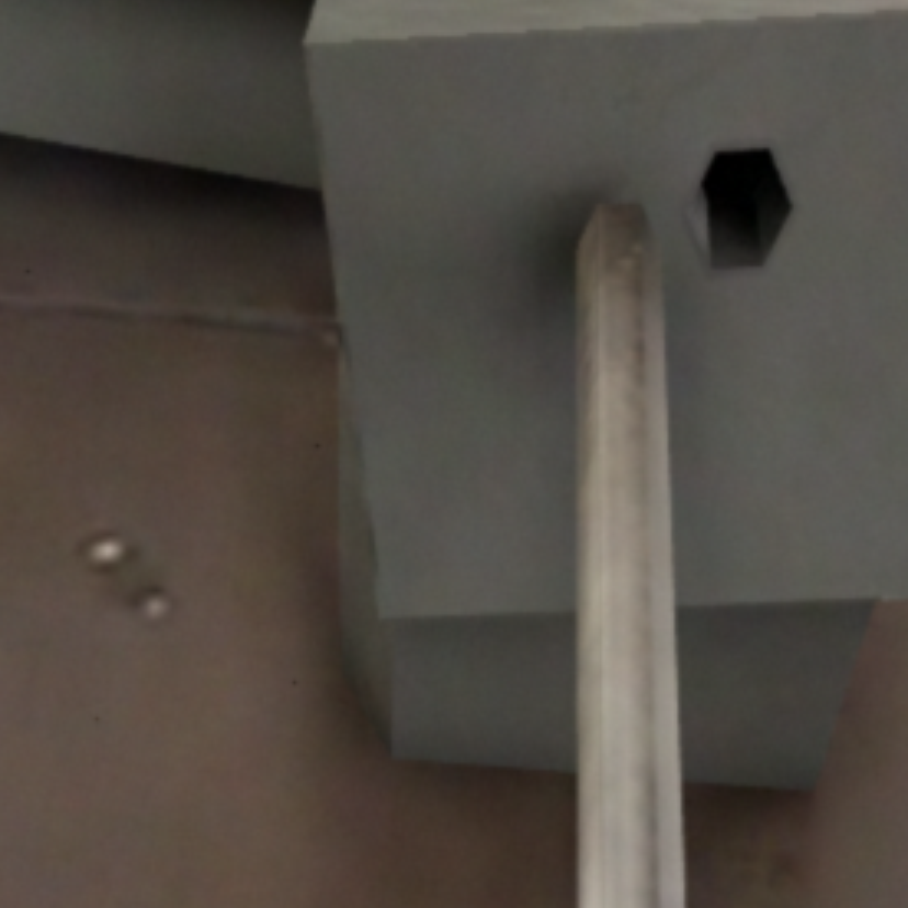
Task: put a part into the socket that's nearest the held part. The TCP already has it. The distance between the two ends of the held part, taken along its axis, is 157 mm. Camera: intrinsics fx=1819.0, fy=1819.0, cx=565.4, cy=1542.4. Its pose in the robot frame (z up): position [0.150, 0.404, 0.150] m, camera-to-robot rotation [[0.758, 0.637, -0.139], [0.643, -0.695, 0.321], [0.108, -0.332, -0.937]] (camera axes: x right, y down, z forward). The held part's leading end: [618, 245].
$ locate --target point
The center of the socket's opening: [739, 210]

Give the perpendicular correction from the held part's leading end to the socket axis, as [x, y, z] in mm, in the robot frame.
[6.1, 5.3, 1.6]

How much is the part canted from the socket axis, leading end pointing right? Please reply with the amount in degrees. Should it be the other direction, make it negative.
1

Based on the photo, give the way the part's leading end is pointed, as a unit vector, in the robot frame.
[-0.63, 0.77, -0.12]

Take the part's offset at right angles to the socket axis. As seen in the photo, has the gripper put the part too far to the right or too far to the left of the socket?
It has put it too far to the left.

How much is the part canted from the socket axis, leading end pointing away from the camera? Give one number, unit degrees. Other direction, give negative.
-9

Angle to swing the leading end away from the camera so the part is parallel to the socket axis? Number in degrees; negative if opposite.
9

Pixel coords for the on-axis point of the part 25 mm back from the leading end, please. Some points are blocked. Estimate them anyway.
[623, 483]

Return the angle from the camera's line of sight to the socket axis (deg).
18

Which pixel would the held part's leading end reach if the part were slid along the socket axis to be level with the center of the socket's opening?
[618, 222]
